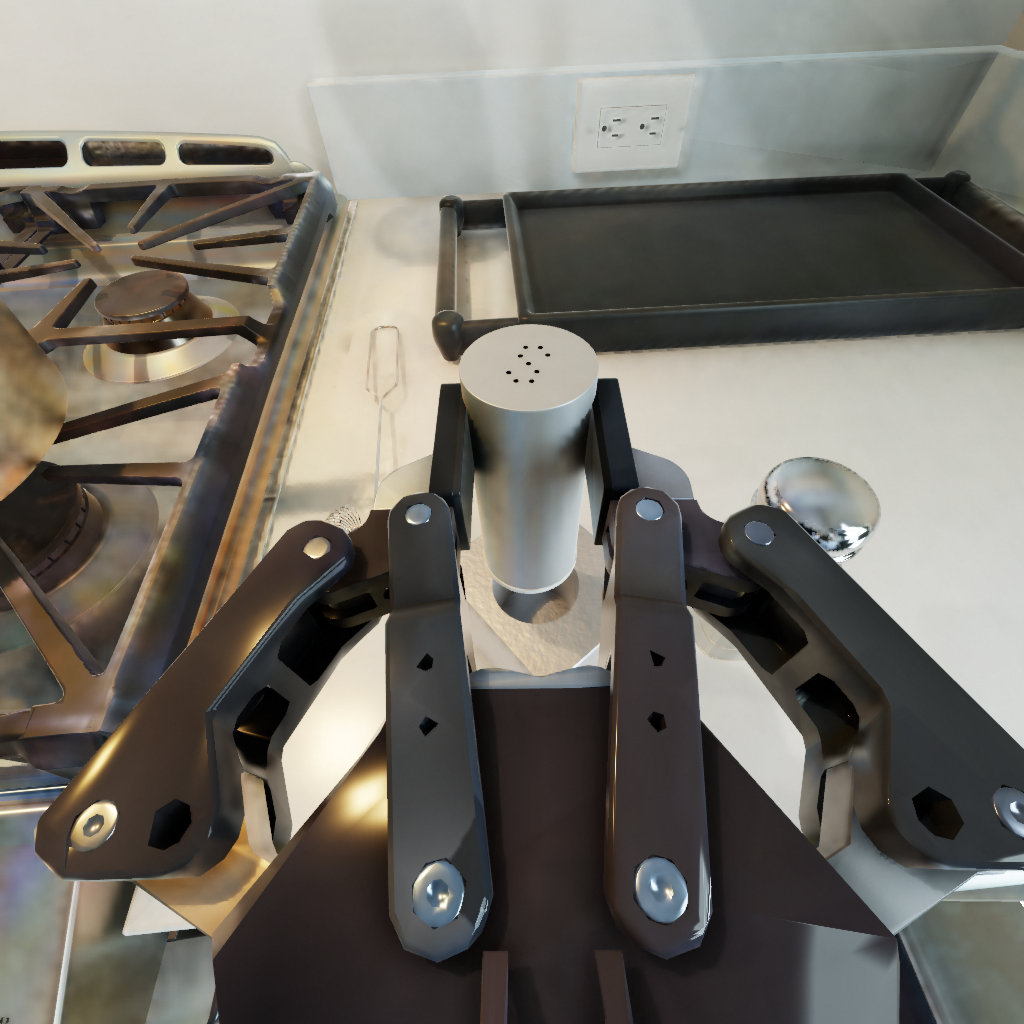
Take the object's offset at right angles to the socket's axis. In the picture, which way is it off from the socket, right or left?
left
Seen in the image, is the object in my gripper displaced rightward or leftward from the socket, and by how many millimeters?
Leftward, 2.4 mm
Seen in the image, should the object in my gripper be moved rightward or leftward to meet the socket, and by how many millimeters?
Rightward, 2.4 mm
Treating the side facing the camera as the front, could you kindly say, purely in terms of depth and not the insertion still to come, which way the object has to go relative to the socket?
Toward the back
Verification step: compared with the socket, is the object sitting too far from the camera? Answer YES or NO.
NO
